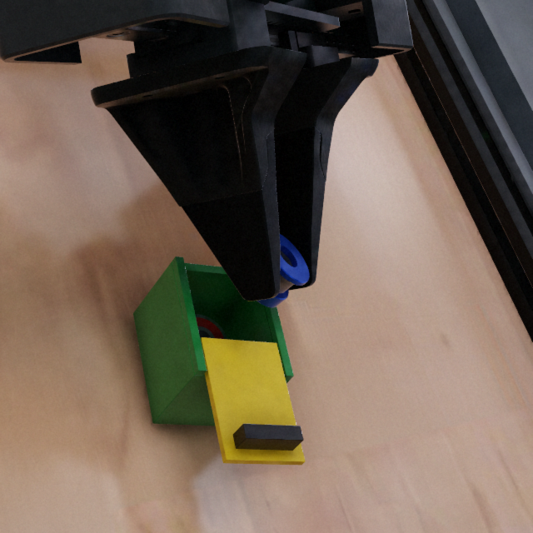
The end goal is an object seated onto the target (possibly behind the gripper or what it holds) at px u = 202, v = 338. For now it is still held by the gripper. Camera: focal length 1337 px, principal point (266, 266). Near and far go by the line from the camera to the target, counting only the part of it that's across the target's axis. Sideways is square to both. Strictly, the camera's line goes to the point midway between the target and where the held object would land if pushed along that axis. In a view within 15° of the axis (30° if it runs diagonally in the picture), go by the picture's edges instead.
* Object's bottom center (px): (255, 282)
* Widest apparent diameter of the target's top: 58 px
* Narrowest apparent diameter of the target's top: 43 px
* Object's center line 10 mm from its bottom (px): (278, 263)
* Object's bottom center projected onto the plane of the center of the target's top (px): (211, 334)
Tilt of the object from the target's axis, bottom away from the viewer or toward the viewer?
Toward
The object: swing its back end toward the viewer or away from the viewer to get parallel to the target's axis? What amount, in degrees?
Toward, 21 degrees
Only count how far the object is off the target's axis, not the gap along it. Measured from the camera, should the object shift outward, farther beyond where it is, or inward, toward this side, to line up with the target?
Inward
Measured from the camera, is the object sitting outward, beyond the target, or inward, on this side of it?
Outward
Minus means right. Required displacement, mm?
2 mm
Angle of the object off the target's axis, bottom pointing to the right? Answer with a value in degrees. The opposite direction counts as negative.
-10
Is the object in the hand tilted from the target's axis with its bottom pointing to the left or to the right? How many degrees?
Left, 10 degrees
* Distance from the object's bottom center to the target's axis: 4 mm
